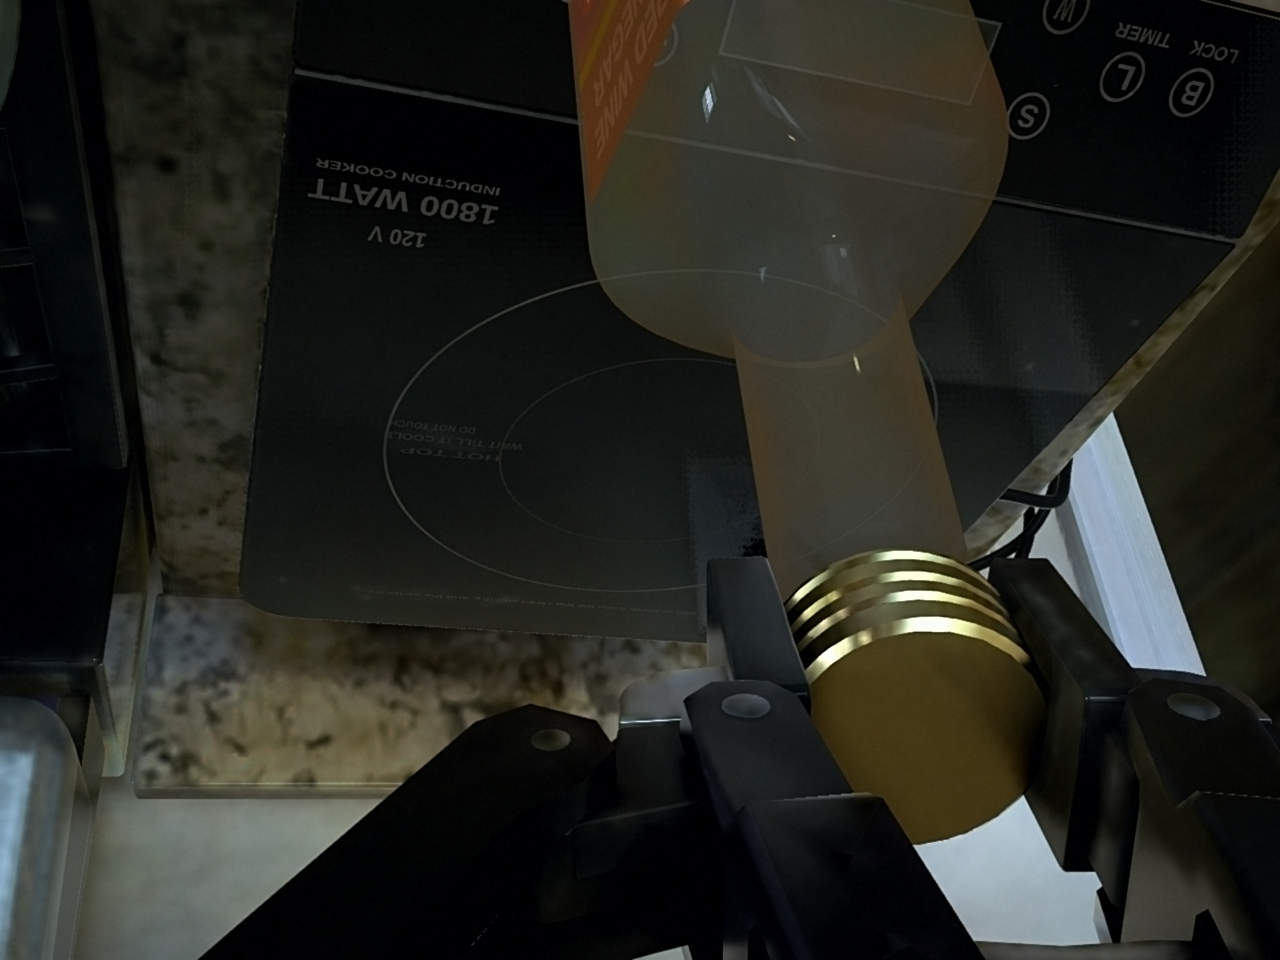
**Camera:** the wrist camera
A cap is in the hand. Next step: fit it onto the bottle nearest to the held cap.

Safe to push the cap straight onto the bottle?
Not yet. Tilt the cap's back end 4 degrees left and 31 degrees to the far side, pivoting on its leading end. Then guide it straight on.
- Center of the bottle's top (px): (868, 570)
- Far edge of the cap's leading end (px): (914, 757)
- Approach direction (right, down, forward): [-0.08, -0.83, 0.55]
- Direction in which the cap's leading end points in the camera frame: [-0.02, -0.43, 0.90]
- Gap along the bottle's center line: 12.2 mm
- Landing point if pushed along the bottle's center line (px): (870, 571)
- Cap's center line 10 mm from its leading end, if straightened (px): (904, 736)
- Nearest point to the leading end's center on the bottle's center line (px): (887, 657)
